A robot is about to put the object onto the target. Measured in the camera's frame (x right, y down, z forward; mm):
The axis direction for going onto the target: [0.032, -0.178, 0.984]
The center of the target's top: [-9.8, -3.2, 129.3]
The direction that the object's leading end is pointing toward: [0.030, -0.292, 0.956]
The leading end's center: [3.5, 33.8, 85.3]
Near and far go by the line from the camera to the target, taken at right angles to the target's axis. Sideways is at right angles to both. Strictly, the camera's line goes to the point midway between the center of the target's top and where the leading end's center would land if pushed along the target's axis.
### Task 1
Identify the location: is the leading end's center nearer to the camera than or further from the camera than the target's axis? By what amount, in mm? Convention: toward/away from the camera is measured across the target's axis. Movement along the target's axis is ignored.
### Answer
25.3 mm further
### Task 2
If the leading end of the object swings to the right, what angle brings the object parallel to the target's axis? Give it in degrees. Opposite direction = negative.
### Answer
1
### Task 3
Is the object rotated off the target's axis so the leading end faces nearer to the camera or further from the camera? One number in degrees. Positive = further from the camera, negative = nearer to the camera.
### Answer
-7
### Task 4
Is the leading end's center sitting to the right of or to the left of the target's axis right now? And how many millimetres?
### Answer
19.8 mm right
